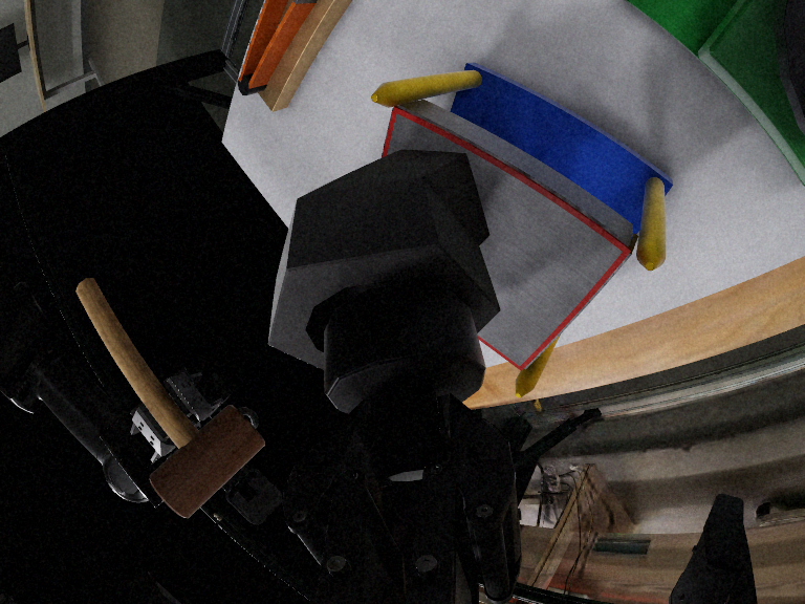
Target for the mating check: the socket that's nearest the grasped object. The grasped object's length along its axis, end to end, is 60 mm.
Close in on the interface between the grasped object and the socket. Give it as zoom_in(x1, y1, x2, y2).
zoom_in(200, 210, 550, 560)
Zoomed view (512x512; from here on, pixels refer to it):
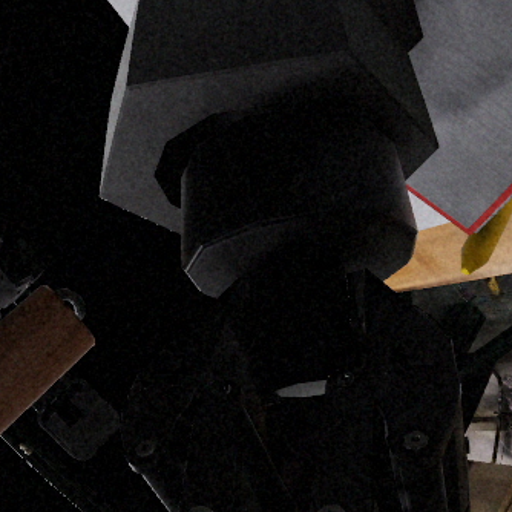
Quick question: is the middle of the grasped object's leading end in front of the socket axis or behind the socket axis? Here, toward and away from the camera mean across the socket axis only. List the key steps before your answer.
Leading end at (289, 171), socket at (265, 175)
Gap along the axis ≈ 2.2 mm
Pushed straight in, it lands at (288, 165)
Its miss has a component of 8.2 px toward the viewer
Scale that way ≈ 1.93 px/mm
Offset = 8.2 / 1.93 = 4.2 mm
Answer: in front
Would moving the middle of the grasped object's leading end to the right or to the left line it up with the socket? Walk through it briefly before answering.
Leading end at (289, 171), socket at (265, 175)
Gap along the axis ≈ 2.2 mm
Pushed straight in, it lands at (288, 165)
Its miss has a component of 24.6 px to the right
Scale that way ≈ 3.53 px/mm
Offset = 24.6 / 3.53 = 7.0 mm
Answer: left
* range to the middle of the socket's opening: 15.3 cm
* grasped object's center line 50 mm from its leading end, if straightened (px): (311, 348)
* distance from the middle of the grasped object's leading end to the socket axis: 8.2 mm
